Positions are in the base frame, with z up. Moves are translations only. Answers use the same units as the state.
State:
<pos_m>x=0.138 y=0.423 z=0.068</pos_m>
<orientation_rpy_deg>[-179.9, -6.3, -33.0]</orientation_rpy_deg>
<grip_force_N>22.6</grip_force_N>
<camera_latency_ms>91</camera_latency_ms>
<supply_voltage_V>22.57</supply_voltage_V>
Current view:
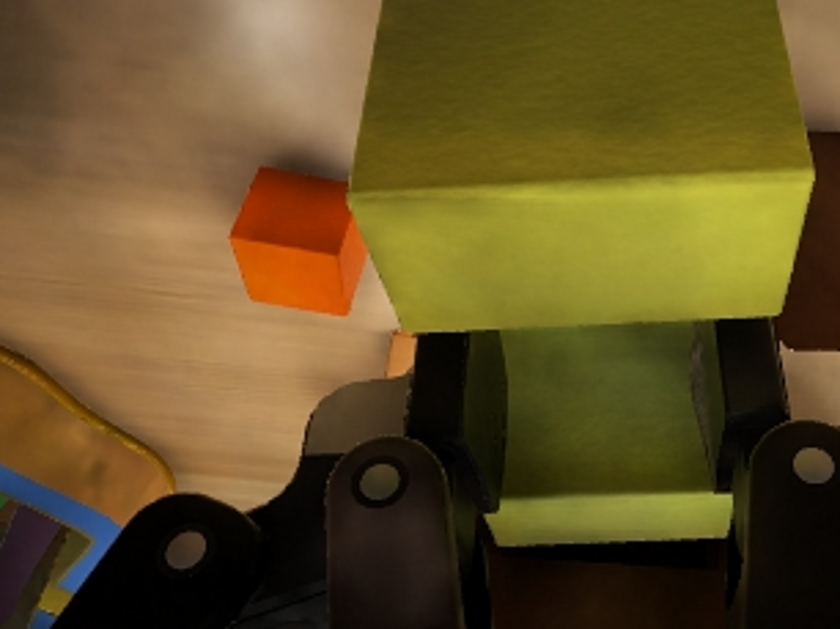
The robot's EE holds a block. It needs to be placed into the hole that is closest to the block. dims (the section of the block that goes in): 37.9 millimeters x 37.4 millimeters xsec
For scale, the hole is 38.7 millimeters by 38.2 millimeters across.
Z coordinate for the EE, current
0.068 m
